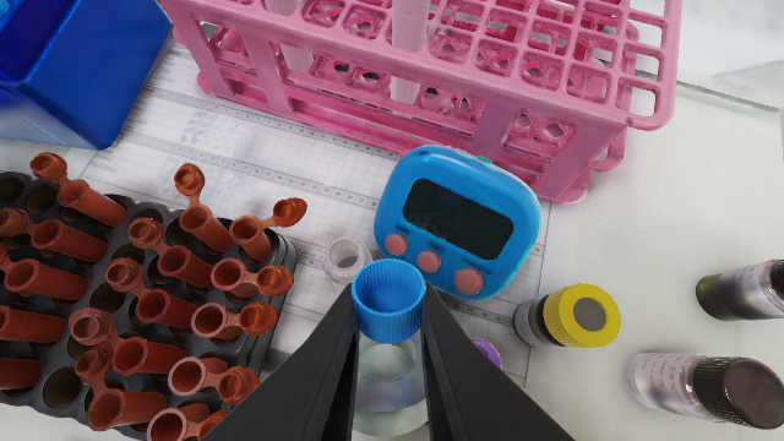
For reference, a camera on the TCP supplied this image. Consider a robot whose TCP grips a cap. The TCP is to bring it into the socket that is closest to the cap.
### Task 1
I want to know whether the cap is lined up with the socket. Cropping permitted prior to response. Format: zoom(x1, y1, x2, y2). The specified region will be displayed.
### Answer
zoom(280, 161, 560, 441)
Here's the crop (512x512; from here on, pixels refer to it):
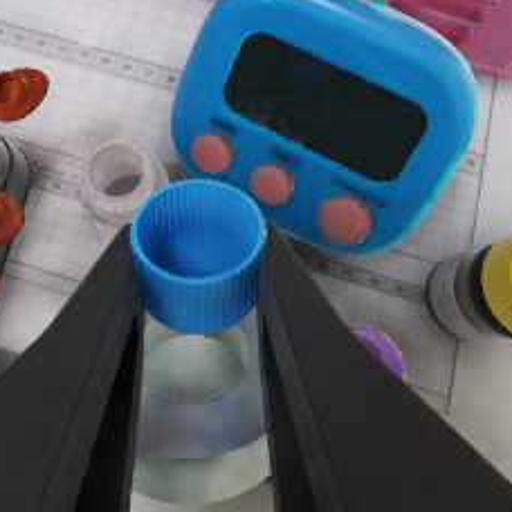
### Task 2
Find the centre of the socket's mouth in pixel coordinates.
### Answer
(190, 351)
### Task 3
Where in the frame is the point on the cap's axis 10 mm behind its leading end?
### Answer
(198, 244)
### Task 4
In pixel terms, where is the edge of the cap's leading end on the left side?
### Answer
(137, 283)
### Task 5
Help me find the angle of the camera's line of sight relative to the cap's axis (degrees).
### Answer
35
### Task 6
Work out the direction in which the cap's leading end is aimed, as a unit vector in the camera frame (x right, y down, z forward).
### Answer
[0.02, 0.77, 0.64]
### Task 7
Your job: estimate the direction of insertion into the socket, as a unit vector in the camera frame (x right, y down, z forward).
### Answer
[0.01, 0.88, 0.47]
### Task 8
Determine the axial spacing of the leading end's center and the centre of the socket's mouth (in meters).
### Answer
0.029
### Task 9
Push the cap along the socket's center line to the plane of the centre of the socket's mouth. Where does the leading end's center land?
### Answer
(201, 396)
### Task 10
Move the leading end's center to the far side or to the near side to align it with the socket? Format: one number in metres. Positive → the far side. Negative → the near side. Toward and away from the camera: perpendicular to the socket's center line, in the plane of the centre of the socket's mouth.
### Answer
0.011
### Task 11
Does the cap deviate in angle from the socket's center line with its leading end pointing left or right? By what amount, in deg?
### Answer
1° right
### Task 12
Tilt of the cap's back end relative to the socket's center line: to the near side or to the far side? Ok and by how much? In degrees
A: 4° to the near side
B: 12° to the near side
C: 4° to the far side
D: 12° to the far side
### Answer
B
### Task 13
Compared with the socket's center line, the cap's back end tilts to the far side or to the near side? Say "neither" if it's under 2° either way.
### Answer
near side
